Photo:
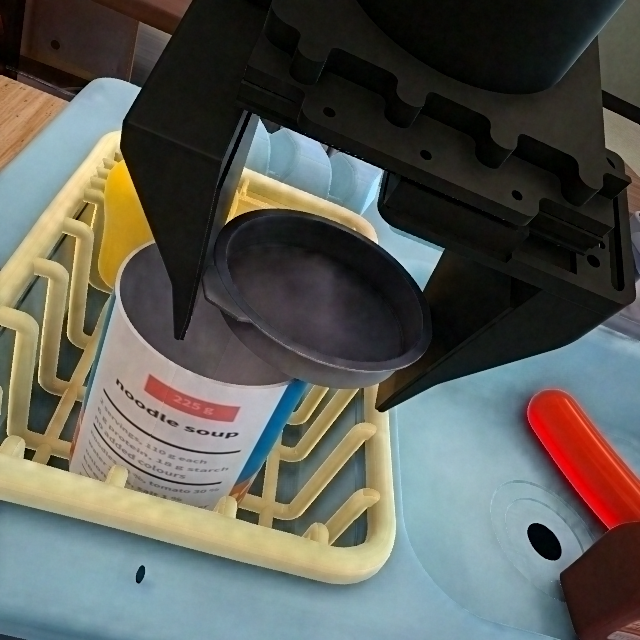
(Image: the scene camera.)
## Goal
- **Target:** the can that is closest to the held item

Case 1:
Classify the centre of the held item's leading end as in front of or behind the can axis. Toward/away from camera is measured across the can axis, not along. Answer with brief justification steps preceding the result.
Lower end at [312, 310], can at [228, 304]
Gap along the axis ≈ 4.7 mm
Pushed straight in, it lands at [306, 322]
Its miss has a component of 18.3 px away from the viewer
Scale that way ≈ 2.14 px/mm
Offset = 18.3 / 2.14 = 8.6 mm
Final answer: Behind

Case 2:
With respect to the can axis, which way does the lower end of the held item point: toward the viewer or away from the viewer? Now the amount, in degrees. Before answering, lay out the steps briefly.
If it were straight, the held item would be seen about 54° from end-on
It's seen about 54° from end-on
Its rear end leans 54 - 54 = 0°
Final answer: 0 deg

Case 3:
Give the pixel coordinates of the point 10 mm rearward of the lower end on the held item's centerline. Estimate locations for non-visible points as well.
[326, 285]

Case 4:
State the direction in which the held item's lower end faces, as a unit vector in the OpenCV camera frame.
[-0.39, 0.70, 0.60]

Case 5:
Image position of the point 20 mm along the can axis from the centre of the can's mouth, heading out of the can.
[250, 250]
